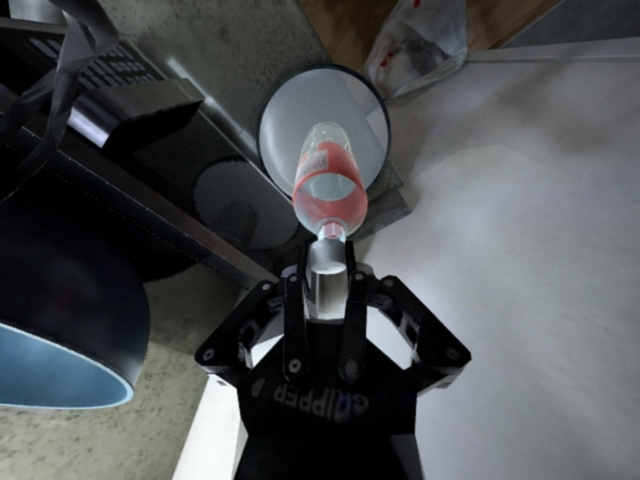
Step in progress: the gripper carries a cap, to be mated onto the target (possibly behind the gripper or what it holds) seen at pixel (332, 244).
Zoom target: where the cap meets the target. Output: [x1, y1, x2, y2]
[270, 190, 370, 290]
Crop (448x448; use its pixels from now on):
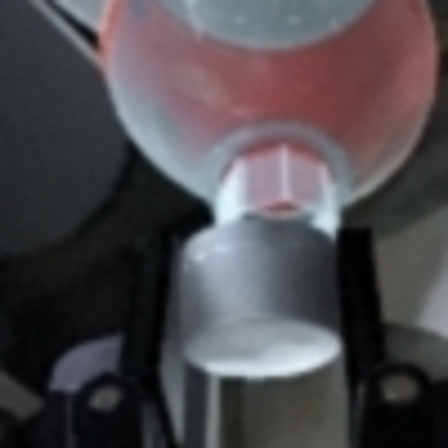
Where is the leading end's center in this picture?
(259, 255)
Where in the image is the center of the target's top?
(279, 246)
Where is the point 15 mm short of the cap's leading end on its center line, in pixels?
(262, 326)
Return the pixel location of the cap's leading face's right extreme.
(339, 251)
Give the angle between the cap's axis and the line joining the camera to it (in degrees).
63
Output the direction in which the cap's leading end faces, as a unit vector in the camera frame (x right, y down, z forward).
[-0.02, -0.88, 0.48]
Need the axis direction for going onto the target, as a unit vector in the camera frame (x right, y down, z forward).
[0.02, -0.65, 0.76]
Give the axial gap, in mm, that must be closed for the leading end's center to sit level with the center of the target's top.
5.8 mm
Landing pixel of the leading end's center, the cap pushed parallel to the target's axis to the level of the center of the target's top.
(259, 235)
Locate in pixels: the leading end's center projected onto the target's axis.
(280, 265)
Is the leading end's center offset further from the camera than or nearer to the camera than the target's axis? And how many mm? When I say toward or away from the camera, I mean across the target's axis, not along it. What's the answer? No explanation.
3.0 mm nearer
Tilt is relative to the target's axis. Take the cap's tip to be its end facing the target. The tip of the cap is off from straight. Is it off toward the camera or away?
toward
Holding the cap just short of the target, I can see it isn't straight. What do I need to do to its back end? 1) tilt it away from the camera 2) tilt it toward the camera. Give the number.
2
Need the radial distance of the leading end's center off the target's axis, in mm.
5.0
